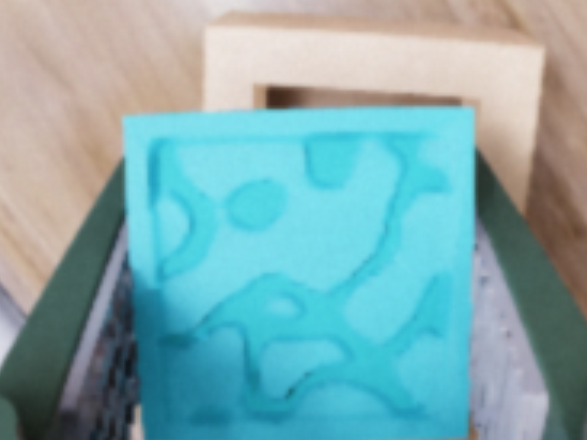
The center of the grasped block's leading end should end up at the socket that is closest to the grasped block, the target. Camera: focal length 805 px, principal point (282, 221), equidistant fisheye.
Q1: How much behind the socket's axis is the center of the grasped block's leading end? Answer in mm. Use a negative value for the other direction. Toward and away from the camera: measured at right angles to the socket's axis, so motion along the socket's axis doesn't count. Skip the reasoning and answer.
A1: -1.3

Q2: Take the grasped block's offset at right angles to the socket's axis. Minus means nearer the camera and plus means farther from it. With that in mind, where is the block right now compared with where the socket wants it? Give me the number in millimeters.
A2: -1.3 mm

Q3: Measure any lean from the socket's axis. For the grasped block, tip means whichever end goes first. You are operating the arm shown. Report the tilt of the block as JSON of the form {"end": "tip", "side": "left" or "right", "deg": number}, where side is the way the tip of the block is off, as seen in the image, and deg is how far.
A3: {"end": "tip", "side": "left", "deg": 3}

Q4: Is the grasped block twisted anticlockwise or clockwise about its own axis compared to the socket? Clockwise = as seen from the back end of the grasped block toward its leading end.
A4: Anticlockwise

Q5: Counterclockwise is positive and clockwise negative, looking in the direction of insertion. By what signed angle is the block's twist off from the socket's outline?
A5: +4°

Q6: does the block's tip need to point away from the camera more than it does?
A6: no

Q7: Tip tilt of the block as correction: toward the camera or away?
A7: As correction, the tip should be tilted 12° toward the camera.

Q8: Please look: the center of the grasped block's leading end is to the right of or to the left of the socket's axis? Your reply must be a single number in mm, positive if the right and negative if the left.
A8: -12.2

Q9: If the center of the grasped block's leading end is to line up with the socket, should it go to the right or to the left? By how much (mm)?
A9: Right, 12.2 mm
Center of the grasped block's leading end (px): (301, 230)
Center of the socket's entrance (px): (360, 199)
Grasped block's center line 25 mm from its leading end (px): (302, 253)
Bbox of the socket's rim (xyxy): [247, 83, 481, 305]
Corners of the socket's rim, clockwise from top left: (253, 83), (481, 98), (456, 305), (247, 291)
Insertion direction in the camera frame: [0.09, -0.34, 0.94]
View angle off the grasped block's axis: 9 degrees
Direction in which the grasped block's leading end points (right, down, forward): [0.02, -0.14, 0.99]
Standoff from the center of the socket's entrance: 28.0 mm
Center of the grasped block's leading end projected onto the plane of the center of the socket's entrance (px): (309, 189)
